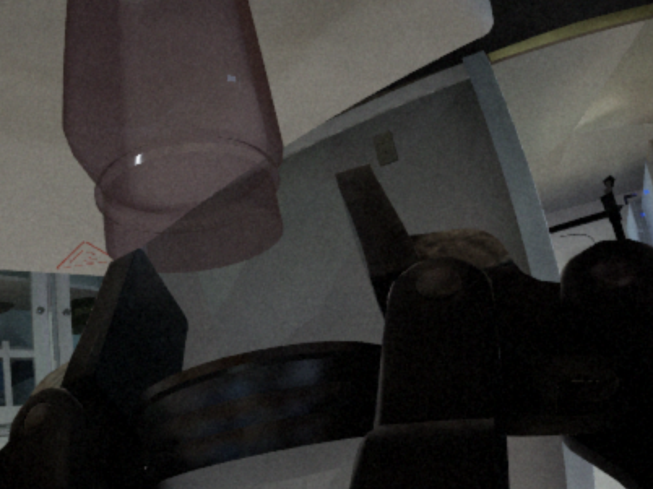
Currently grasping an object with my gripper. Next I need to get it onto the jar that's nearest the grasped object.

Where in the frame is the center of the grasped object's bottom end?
(268, 395)
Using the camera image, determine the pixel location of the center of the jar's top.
(195, 242)
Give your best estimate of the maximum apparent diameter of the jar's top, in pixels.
180 px
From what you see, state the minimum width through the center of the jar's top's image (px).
69 px
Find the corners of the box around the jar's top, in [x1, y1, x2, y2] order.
[105, 201, 283, 272]
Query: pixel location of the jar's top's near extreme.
(186, 202)
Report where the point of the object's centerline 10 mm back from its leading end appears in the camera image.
(280, 456)
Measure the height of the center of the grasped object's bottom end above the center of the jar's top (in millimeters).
34.5 mm
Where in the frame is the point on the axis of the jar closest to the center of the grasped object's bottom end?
(215, 409)
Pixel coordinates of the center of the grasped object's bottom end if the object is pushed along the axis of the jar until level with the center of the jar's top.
(241, 195)
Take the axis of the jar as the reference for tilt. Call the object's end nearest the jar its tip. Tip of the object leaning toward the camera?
No
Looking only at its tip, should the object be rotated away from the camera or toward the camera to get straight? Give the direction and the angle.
Toward the camera, 11°
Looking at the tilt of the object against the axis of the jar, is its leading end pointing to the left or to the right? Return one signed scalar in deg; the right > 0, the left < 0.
-2
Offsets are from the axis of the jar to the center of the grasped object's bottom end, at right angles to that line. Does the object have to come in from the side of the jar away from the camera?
No
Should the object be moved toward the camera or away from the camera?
away from the camera
